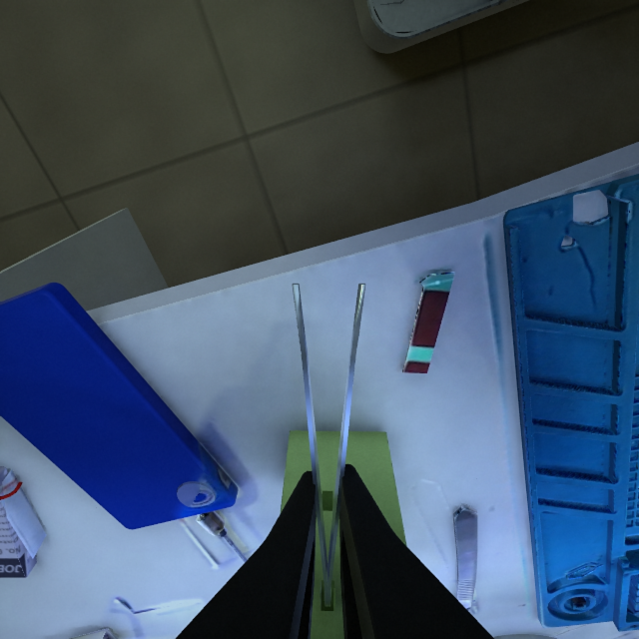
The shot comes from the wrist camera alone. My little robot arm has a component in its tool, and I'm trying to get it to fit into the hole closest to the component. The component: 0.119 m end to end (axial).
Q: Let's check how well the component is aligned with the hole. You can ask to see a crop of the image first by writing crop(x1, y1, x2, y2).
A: crop(250, 499, 390, 639)
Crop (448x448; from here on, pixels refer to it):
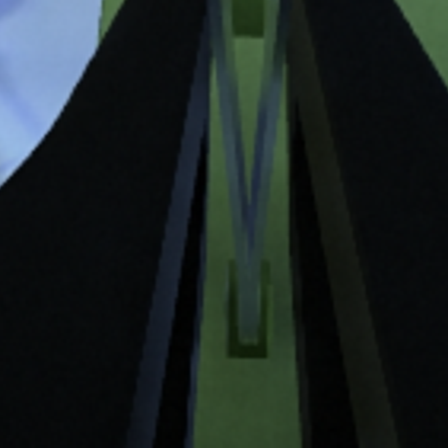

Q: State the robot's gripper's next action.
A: Tilt the component's tail end 4° away from the camera, pivoting on its leading end. Shift the component 2 mm away from the camera. Then push it straight in.
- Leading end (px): [248, 319]
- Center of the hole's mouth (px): [248, 307]
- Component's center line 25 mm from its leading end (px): [248, 195]

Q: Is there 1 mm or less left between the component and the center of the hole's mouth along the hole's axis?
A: Yes
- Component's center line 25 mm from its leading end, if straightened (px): [250, 176]
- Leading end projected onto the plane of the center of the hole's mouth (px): [248, 323]
